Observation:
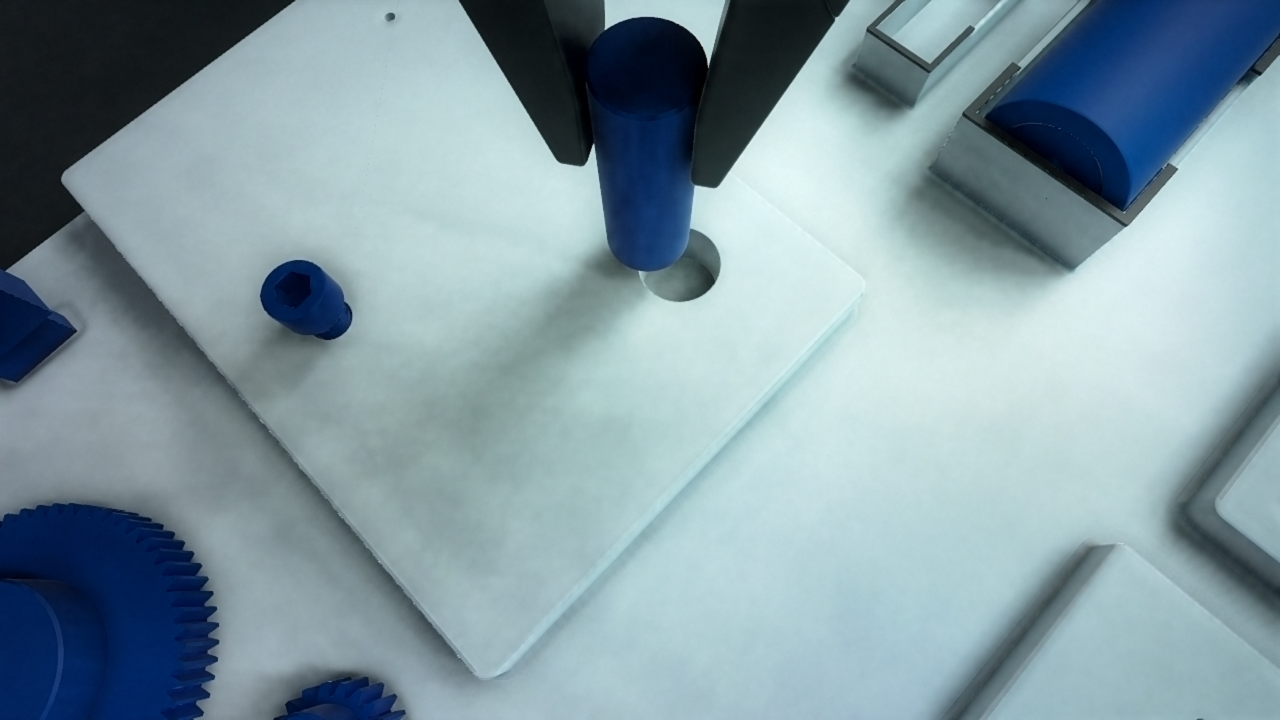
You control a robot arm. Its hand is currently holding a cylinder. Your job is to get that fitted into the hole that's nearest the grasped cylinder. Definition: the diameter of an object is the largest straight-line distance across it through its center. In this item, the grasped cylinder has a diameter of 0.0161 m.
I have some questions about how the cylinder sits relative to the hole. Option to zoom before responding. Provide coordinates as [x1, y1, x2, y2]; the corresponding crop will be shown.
[430, 20, 870, 460]
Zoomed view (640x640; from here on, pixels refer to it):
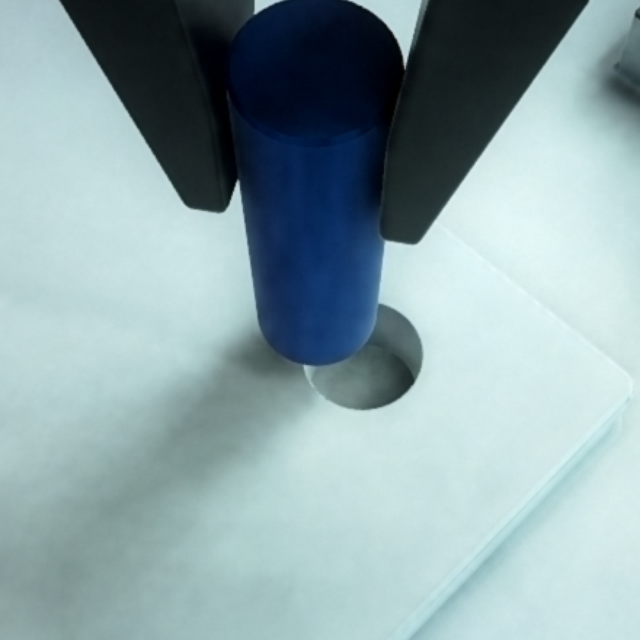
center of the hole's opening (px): (362, 354)
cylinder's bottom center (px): (316, 312)
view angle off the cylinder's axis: 26°
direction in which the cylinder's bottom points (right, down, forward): [0.02, 0.28, 0.96]
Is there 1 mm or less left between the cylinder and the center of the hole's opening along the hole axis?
no
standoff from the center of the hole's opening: 8.0 mm
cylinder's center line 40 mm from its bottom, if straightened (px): (299, 115)
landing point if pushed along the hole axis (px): (319, 339)
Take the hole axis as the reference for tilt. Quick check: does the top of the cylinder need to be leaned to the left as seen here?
Yes.
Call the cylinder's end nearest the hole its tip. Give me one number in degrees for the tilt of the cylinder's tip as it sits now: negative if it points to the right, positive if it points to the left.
+2°
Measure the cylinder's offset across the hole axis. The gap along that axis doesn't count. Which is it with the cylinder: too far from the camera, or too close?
Too far from the camera, 2.7 mm.
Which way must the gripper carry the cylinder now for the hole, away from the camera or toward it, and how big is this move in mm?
Toward the camera, 2.7 mm.
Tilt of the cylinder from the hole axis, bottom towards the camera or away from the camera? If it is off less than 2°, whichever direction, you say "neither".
away
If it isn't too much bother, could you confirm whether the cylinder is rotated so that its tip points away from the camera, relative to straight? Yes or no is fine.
Yes
